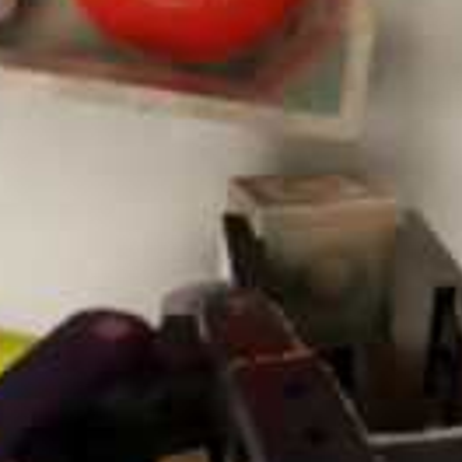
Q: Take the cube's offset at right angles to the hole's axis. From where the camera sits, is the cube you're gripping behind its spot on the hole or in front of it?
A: Behind

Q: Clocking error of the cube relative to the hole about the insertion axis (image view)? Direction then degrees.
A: CCW 9 deg

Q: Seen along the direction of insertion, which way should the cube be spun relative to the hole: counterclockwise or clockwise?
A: It should be spun clockwise.

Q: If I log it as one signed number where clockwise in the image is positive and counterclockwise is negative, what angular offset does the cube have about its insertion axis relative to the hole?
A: -9°

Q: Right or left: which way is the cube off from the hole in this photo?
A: It's off to the right.

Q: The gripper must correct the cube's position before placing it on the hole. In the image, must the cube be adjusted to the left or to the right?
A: To the left

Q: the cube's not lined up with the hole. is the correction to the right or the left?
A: to the left

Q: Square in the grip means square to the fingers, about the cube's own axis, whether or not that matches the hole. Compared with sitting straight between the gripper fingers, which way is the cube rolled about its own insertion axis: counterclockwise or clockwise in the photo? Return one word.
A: counterclockwise
